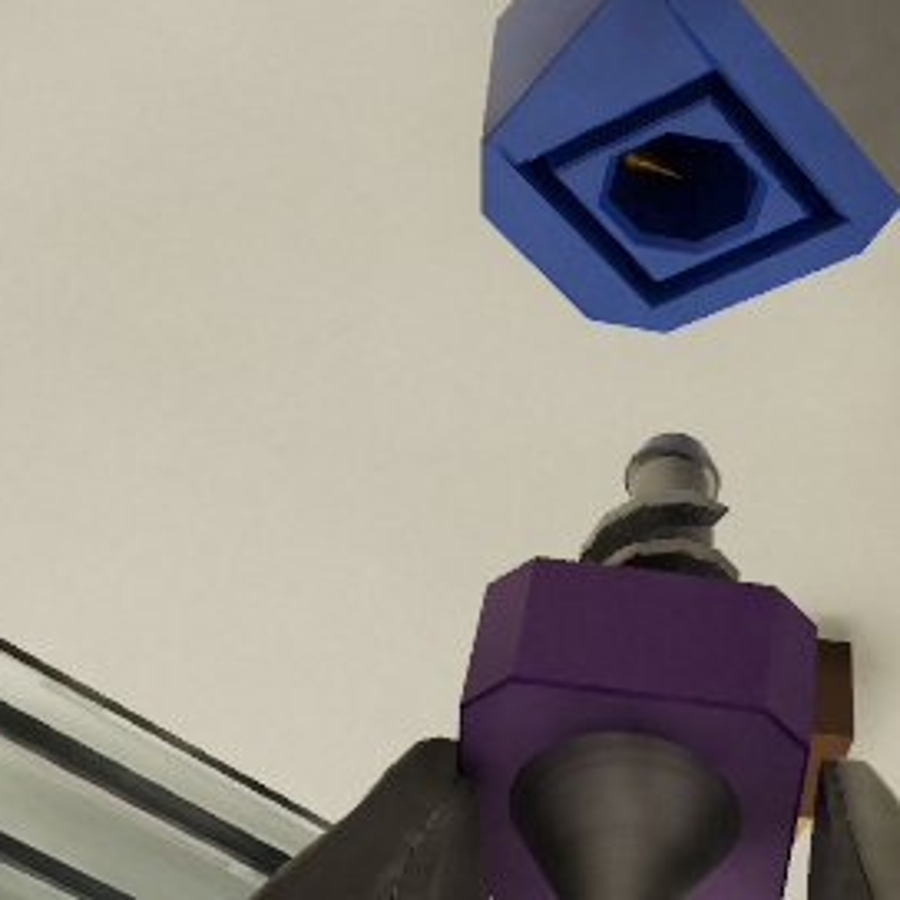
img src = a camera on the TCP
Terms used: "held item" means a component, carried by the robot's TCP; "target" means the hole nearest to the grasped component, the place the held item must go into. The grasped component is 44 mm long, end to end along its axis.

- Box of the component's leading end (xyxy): [633, 424, 717, 490]
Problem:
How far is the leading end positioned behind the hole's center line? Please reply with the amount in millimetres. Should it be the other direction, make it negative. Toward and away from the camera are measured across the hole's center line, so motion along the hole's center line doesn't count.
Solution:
-3.1
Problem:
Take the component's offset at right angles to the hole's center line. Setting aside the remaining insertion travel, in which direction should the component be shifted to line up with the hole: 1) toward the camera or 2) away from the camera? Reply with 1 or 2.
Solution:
2
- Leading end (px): (675, 457)
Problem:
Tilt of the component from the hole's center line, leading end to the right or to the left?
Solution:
Right
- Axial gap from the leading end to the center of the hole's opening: 30.8 mm
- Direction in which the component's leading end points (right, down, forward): [0.08, -0.61, 0.79]
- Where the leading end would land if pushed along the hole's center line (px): (685, 167)
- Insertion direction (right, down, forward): [0.02, -0.75, 0.66]
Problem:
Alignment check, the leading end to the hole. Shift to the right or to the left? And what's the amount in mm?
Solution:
Left, 0.1 mm
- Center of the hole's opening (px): (683, 194)
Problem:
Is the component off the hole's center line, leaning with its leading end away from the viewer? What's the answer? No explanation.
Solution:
Yes
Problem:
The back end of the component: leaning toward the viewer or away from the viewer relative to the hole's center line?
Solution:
Toward
